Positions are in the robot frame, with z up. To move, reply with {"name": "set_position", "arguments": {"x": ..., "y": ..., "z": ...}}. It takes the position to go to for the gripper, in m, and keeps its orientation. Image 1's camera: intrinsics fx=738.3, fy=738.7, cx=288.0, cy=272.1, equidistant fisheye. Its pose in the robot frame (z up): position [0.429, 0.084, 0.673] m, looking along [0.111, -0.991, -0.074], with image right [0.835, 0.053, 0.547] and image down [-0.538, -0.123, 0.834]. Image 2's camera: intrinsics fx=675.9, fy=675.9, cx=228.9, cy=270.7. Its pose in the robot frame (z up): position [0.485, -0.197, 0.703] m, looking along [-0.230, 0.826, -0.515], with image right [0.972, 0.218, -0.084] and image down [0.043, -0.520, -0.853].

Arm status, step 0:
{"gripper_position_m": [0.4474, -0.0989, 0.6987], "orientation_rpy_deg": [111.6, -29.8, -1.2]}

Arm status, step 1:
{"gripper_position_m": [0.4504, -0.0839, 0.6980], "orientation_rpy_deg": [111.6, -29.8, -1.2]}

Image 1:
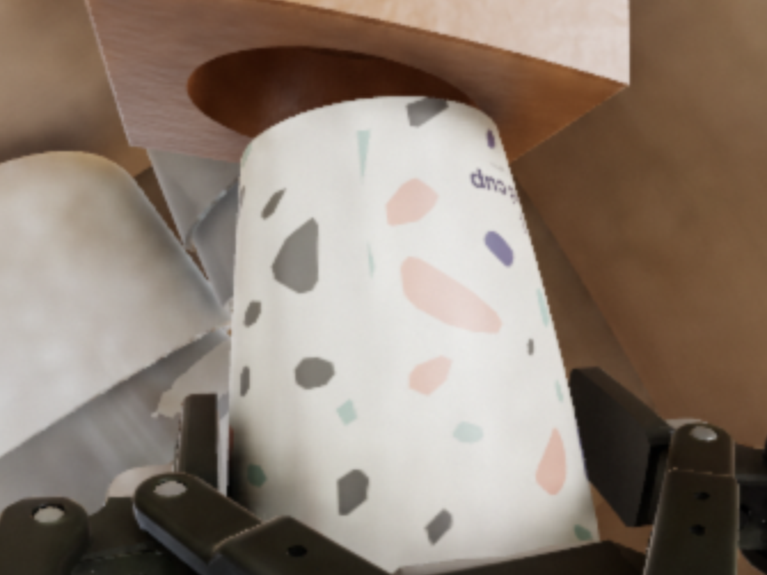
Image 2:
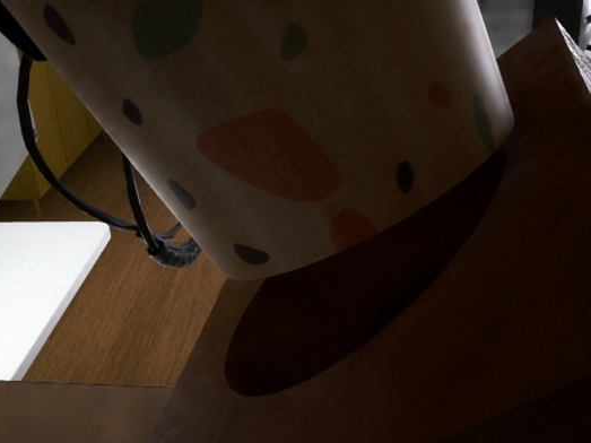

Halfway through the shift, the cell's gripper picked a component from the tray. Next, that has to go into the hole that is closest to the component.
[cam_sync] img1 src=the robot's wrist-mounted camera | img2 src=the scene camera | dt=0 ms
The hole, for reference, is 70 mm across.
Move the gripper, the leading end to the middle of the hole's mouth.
{"name": "set_position", "arguments": {"x": 0.4492, "y": -0.0853, "z": 0.6850}}
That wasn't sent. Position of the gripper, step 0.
[0.4474, -0.0989, 0.6987]
